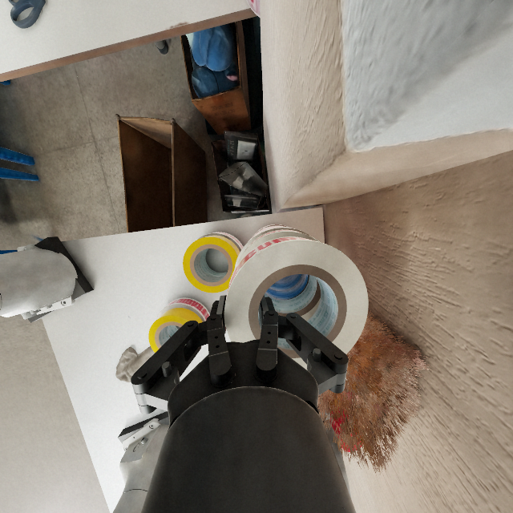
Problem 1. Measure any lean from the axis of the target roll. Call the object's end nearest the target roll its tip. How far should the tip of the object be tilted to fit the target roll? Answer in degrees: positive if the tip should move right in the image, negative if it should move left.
+7.2°

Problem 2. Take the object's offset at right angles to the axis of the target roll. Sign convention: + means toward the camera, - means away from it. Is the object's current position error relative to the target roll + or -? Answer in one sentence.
The error is -.

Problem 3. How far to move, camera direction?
4 mm toward the camera.
